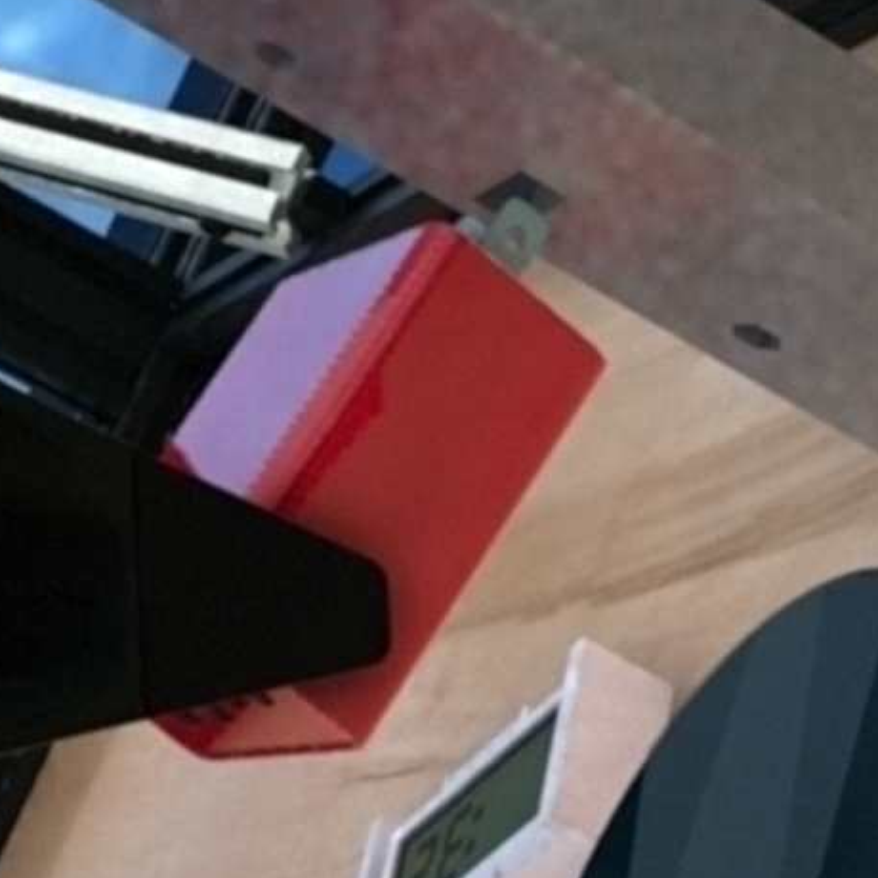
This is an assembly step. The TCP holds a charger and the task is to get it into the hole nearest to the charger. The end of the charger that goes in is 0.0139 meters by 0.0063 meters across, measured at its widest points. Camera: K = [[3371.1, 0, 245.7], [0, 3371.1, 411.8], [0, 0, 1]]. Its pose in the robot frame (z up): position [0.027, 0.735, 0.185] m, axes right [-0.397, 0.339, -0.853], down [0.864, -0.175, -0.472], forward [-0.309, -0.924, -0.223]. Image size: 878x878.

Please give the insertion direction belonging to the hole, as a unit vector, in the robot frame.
[-1.00, 0.00, 0.00]

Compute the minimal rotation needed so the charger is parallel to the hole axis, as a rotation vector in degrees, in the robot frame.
[0, 9, 0]

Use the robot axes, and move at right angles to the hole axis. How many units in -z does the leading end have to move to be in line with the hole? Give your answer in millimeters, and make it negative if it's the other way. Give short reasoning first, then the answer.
Move right ≈ 0.5 mm, along [0.00, 0.28, -0.96]
Move away from the camera ≈ 0.0 mm, along [0.00, -0.96, -0.28]
z: 0.5 × -0.96 + 0.0 × -0.28 = -0.5 mm
Answer: +0.5

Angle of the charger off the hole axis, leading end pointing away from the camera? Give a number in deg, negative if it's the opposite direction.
+2

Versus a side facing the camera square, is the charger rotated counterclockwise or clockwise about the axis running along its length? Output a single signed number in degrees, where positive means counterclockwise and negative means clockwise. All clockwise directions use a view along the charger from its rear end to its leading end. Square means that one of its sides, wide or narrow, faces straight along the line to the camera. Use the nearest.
-17

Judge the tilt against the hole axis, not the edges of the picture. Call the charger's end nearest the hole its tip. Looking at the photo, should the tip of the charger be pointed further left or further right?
It should be pointed further left.

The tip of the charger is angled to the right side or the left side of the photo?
It is angled to the right side.

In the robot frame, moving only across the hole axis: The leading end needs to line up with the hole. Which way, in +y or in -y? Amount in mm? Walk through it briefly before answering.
Move right ≈ 0.5 mm, along [0.00, 0.28, -0.96]
Move away from the camera ≈ 0.0 mm, along [0.00, -0.96, -0.28]
y: 0.5 × 0.28 + 0.0 × -0.96 = 0.1 mm
Answer: +y, 0.1 mm

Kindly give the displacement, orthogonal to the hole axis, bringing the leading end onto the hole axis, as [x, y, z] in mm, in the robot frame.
[0.0, 0.1, -0.5]
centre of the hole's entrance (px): (520, 199)
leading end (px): (506, 219)
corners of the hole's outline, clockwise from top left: (470, 199), (520, 170), (571, 199), (519, 227)
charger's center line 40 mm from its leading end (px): (333, 479)
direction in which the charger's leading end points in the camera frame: [0.53, -0.78, 0.34]
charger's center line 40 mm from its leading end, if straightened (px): (379, 509)
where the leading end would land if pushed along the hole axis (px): (516, 197)
